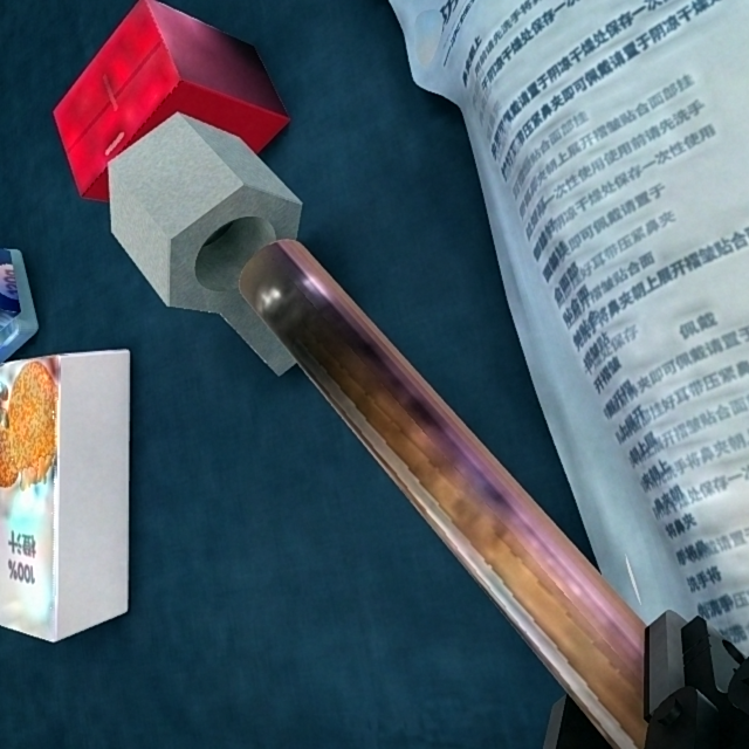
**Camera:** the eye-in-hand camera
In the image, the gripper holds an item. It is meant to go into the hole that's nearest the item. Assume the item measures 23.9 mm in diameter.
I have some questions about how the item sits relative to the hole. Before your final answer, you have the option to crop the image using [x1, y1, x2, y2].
[70, 70, 450, 450]
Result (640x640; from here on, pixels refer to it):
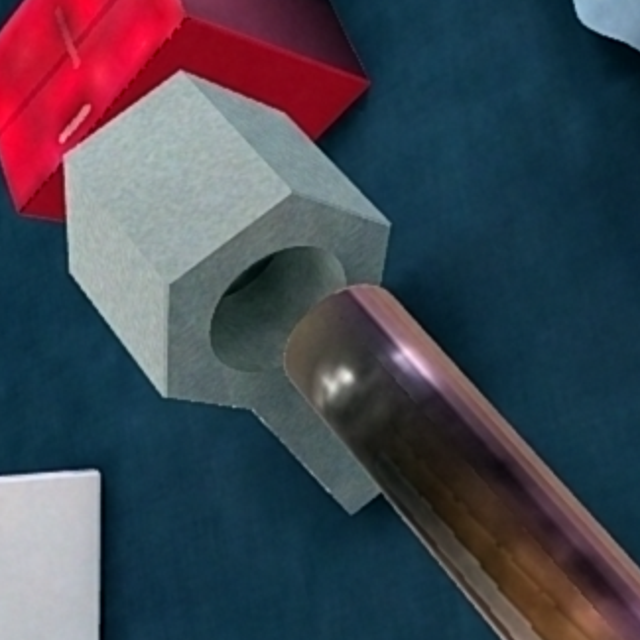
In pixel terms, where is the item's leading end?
(336, 332)
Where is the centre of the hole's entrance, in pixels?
(279, 311)
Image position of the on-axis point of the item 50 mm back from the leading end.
(502, 525)
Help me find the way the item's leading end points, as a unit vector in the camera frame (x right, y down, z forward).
[-0.60, -0.69, 0.40]
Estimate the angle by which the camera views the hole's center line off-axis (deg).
50°
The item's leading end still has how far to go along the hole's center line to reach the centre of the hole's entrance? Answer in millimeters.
10.8 mm
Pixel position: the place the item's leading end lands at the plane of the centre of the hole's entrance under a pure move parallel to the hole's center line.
(305, 297)
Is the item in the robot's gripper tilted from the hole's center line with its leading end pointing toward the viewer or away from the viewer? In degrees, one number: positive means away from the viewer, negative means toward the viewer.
-3
